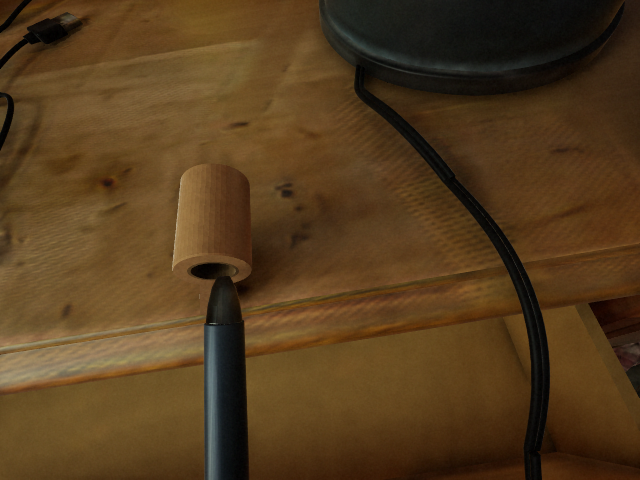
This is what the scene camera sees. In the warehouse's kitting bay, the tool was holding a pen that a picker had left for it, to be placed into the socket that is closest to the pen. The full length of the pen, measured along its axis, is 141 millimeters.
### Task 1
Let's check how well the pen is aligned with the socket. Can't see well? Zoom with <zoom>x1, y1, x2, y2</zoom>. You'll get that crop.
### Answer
<zoom>120, 230, 320, 430</zoom>
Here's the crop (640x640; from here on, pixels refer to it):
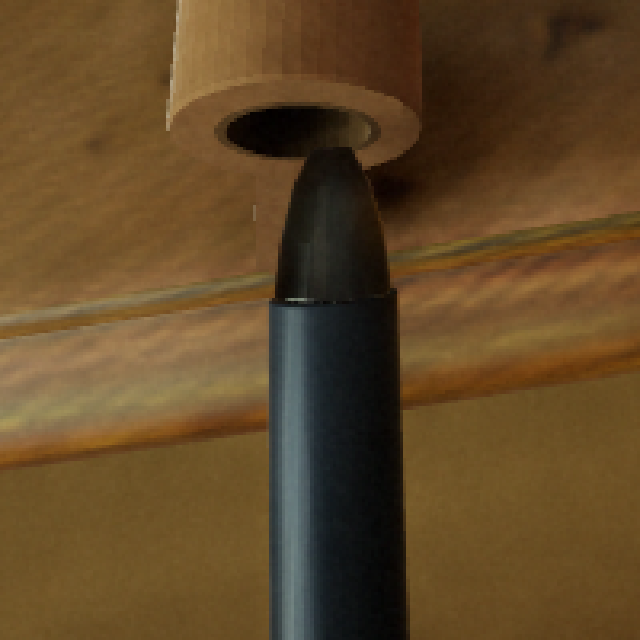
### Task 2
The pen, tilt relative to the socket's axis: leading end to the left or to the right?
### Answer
Left
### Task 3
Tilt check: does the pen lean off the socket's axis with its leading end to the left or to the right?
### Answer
Left
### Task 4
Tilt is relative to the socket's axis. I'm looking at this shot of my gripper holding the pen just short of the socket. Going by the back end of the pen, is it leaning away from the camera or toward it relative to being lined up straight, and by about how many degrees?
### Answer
Away from the camera, 15°
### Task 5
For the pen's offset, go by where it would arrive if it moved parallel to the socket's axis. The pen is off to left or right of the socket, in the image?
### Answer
Right
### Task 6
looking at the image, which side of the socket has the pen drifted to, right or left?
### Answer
right
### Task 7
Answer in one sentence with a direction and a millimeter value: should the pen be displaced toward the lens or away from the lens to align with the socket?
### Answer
It should be displaced 3 mm away from the lens.
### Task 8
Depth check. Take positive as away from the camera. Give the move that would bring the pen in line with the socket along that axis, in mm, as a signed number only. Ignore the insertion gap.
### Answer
+3
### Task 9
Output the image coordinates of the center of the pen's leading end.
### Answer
[331, 145]
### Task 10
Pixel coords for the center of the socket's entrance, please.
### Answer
[299, 133]
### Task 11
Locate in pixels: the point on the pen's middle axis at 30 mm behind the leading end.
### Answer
[337, 530]
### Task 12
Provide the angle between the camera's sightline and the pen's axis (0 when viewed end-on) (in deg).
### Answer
82°
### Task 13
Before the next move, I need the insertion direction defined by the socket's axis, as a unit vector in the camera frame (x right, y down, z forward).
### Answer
[-0.13, -0.87, 0.47]
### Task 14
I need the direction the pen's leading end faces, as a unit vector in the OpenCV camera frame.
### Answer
[-0.08, -0.97, 0.22]
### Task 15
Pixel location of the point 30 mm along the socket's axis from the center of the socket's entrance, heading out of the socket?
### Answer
[288, 509]
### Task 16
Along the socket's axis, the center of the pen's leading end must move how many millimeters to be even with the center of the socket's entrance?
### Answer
2 mm
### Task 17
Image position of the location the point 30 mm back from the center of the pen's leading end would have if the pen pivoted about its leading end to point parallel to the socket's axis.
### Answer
[325, 539]
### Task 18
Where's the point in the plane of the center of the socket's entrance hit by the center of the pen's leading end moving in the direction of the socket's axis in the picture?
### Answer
[331, 118]
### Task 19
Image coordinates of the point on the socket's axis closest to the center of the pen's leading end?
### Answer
[298, 159]
